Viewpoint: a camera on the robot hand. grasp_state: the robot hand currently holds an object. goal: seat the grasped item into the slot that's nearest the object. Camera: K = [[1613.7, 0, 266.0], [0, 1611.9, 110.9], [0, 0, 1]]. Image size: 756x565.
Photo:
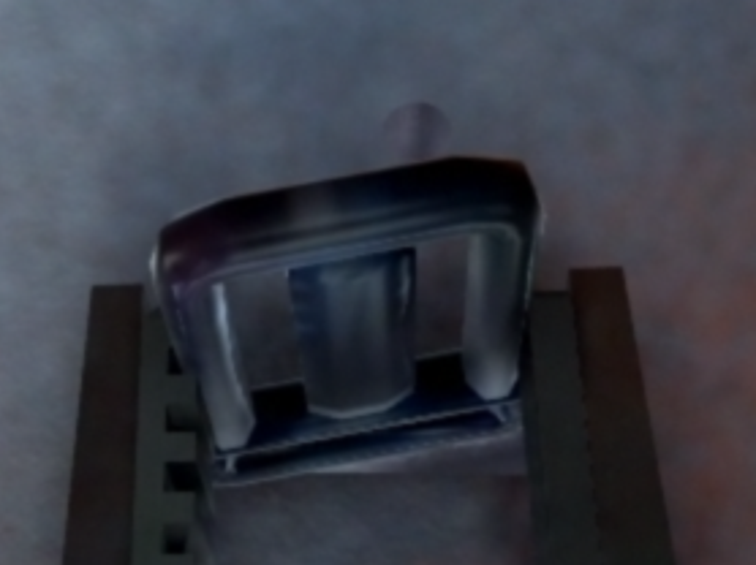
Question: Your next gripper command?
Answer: Roll the object 12° clockwise, as seen from its rear end. Move the object 5 mm to the right and 2 mm further from the camera. Then push it straight in.

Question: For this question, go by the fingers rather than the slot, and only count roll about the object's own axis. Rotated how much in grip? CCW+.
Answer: +9°
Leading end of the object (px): [362, 443]
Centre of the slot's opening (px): [421, 434]
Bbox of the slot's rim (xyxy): [232, 395, 611, 475]
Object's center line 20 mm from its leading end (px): [356, 350]
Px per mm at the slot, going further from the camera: 11.6
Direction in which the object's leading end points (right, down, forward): [0.08, 0.50, 0.86]
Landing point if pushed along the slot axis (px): [363, 456]
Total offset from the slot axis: 5 mm
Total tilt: 1°
